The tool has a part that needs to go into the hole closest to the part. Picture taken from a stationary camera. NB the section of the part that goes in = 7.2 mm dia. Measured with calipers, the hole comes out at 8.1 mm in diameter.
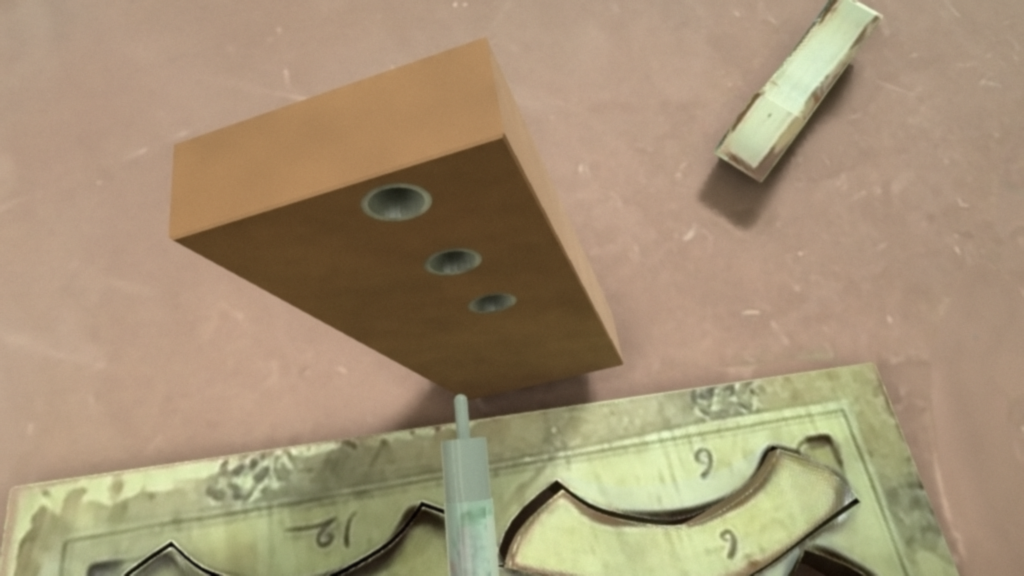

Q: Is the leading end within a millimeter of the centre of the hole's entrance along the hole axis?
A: No

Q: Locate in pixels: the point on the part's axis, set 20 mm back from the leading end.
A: (469, 524)

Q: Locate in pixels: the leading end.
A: (460, 394)

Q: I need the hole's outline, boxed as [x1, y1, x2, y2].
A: [429, 251, 476, 272]

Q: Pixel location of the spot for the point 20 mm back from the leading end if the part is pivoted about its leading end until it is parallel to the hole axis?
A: (476, 523)

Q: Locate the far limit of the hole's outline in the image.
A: (454, 272)

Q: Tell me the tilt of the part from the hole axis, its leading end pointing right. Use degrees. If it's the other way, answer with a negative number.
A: +3

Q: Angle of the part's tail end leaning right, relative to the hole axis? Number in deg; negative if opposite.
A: -3

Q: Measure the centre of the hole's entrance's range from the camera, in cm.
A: 11.3 cm

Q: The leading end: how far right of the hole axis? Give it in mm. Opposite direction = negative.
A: -1.7

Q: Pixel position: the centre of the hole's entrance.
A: (452, 262)

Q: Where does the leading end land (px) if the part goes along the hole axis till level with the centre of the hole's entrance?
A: (444, 268)

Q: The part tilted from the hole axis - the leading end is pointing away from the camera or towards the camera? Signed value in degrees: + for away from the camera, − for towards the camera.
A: -9

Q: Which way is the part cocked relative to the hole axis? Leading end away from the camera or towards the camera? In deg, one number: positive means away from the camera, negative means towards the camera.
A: -9

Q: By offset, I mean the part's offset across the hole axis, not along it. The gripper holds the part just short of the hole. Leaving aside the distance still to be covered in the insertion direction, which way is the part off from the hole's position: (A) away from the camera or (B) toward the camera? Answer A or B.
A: A

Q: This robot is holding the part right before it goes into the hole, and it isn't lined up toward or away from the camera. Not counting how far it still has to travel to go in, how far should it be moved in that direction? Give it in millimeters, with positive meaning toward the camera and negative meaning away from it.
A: +2.2 mm

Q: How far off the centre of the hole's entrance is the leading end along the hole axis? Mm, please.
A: 22.7 mm

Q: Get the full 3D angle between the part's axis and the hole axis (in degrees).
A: 9°
